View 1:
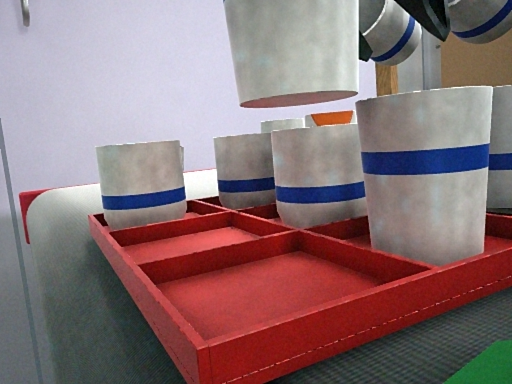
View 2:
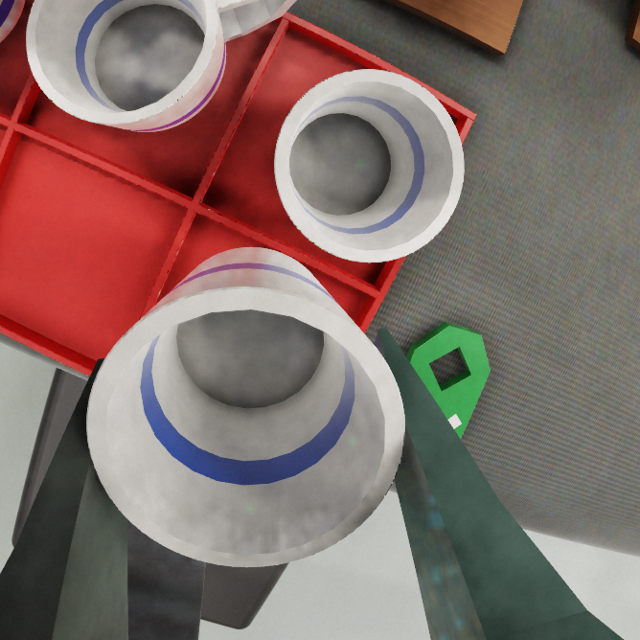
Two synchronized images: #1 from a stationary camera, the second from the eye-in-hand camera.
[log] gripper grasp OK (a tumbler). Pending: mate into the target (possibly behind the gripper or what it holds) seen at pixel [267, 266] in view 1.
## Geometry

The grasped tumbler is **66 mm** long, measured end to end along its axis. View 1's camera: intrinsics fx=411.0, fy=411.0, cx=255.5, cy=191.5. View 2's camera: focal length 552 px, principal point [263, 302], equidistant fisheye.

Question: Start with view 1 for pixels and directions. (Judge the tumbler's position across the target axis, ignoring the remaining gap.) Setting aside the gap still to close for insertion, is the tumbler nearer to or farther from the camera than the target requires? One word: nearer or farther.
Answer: farther
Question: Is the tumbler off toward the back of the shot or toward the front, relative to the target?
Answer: Toward the back
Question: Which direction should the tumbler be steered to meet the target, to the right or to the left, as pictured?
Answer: It should be steered to the left.
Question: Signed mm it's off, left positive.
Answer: -15.4 mm
